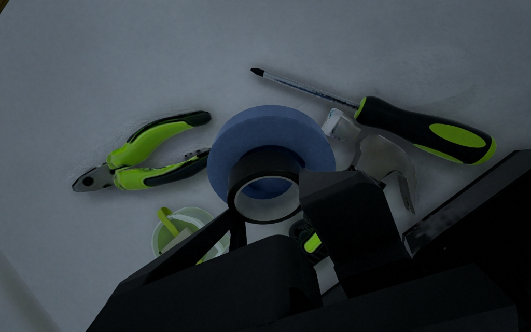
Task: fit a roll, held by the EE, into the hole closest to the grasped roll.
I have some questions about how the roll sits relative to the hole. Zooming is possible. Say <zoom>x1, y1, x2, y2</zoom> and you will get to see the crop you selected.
<zoom>170, 100, 340, 270</zoom>
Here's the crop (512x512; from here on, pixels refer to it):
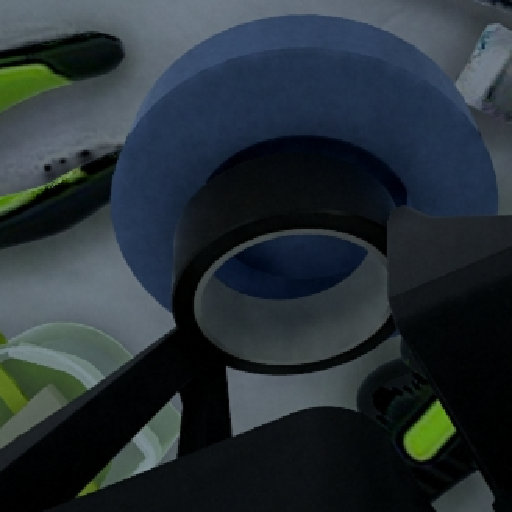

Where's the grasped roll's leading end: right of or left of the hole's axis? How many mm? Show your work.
Leading end at [287, 242], hole at [303, 230]
Gap along the axis ≈ 6.1 mm
Pushed straight in, it lands at [288, 225]
Its miss has a component of 14.9 px left
Scale that way ≈ 4.25 px/mm
Offset = 14.9 / 4.25 = 3.5 mm
Answer: left, 3.5 mm

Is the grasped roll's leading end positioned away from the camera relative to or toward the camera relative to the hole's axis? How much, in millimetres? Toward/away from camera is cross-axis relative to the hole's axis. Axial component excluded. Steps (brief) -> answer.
Leading end at [287, 242], hole at [303, 230]
Gap along the axis ≈ 6.1 mm
Pushed straight in, it lands at [288, 225]
Its miss has a component of 4.4 px toward the camera
Scale that way ≈ 3.32 px/mm
Offset = 4.4 / 3.32 = 1.3 mm
Answer: toward, 1.3 mm

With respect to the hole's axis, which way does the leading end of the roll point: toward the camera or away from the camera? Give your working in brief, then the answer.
If it were straight, the roll would be seen about 40° from end-on
It's seen about 45° from end-on
Its rear end leans 45 - 40 = 5° away from the camera, so its leading end points toward the camera
Answer: toward

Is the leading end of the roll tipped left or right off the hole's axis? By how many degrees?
left, 7 deg

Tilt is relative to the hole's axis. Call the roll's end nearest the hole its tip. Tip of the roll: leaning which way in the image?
Left
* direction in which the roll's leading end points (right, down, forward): [-0.10, -0.65, 0.76]
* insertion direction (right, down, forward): [0.02, -0.59, 0.81]
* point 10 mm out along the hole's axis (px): [303, 258]
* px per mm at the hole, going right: 4.2
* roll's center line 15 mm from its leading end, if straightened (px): [286, 289]
